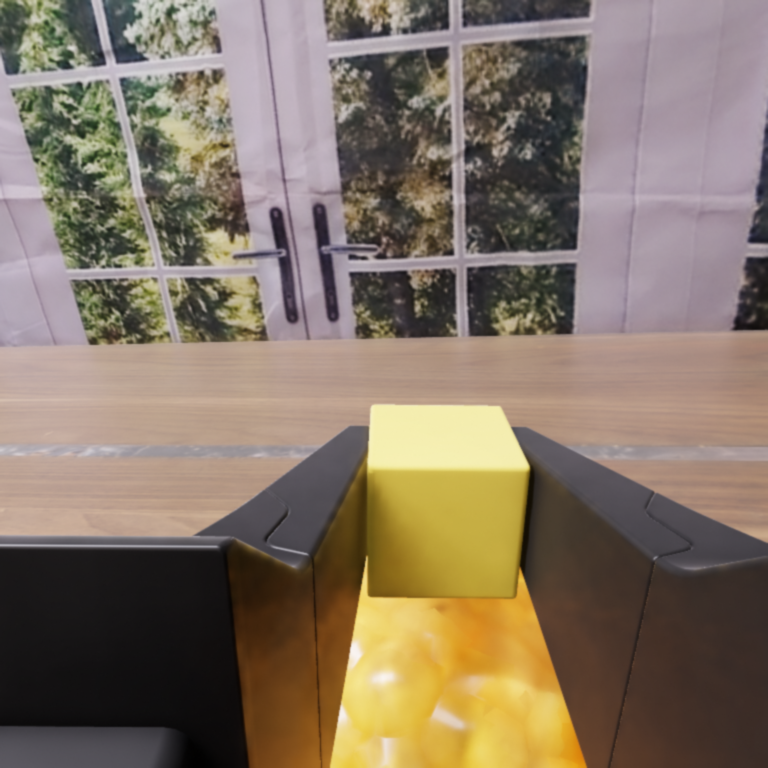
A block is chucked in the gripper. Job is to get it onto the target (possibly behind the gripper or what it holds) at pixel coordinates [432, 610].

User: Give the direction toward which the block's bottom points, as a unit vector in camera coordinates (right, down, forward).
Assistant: [-0.01, 0.94, 0.35]
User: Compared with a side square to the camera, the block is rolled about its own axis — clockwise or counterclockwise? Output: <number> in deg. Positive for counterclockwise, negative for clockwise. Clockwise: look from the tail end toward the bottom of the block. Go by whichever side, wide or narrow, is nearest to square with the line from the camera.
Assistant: 6
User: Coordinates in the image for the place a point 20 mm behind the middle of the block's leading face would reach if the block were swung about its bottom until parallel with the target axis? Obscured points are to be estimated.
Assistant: (431, 457)
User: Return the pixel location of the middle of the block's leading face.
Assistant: (436, 553)
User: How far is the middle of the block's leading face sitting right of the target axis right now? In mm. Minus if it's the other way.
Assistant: 1.3
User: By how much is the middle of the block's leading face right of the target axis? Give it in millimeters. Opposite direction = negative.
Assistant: 1.3
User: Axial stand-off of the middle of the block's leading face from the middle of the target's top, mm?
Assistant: 16.4 mm
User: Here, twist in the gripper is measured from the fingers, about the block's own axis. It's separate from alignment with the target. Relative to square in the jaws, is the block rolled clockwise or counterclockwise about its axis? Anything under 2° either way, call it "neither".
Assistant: neither
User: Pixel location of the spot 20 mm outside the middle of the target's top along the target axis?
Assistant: (427, 526)
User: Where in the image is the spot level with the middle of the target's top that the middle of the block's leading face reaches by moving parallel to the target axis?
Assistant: (439, 623)
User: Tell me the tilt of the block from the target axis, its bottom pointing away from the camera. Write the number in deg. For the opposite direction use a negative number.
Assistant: -1
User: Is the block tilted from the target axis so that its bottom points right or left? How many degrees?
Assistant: Left, 5°
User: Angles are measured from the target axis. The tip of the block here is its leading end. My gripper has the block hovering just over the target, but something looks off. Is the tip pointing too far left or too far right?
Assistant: Too far left.
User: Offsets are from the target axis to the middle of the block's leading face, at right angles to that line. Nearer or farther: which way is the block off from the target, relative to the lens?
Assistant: Nearer
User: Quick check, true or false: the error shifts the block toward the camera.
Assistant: True
